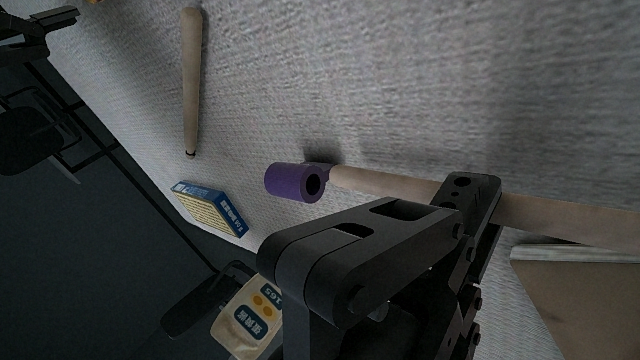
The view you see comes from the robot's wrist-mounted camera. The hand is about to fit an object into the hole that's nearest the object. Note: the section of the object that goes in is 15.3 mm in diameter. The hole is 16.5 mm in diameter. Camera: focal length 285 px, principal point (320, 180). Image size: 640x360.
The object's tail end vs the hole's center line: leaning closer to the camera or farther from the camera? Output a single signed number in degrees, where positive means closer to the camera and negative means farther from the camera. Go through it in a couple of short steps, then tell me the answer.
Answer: If it were straight, the object would be seen about 52° from end-on
It's seen about 47° from end-on
Its tail end leans 52 - 47 = 5° closer to the camera, so its leading end points farther from the camera
Answer: 5

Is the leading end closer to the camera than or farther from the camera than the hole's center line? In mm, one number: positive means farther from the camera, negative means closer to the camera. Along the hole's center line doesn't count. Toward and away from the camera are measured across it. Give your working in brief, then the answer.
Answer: Leading end at (333, 174), hole at (313, 184)
Gap along the axis ≈ 19.9 mm
Pushed straight in, it lands at (312, 171)
Its miss has a component of 2.1 px closer to the camera
Scale that way ≈ 0.91 px/mm
Offset = 2.1 / 0.91 = 2.3 mm
Answer: -2.3

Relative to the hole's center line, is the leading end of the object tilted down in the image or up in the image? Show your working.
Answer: Leading end at (333, 174)
50 mm back along its center line: (397, 186)
If it were straight, that would be at (401, 182)
The difference has a component of 4.3 px down in the image
At about 1.74 px/mm, that's 4.3 / 1.74 = 2.5 mm
Its tail end leans asin(2.5 / 50) = 3° that way, so its leading end points up in the image
Answer: up

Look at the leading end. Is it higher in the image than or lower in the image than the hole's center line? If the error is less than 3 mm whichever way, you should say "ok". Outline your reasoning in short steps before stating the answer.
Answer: Leading end at (333, 174), hole at (313, 184)
Gap along the axis ≈ 19.9 mm
Pushed straight in, it lands at (312, 171)
Its miss has a component of 12.6 px up in the image
Scale that way ≈ 1.34 px/mm
Offset = 12.6 / 1.34 = 9.4 mm
Answer: higher

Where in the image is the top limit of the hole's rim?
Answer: (314, 173)

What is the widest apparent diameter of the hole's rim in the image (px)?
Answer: 22 px

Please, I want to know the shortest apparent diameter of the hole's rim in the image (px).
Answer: 15 px

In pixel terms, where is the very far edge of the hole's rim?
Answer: (320, 185)

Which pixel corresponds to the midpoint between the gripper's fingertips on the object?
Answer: (473, 206)

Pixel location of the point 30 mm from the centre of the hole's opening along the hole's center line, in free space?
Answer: (345, 189)

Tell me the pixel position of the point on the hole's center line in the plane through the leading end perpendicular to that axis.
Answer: (334, 187)
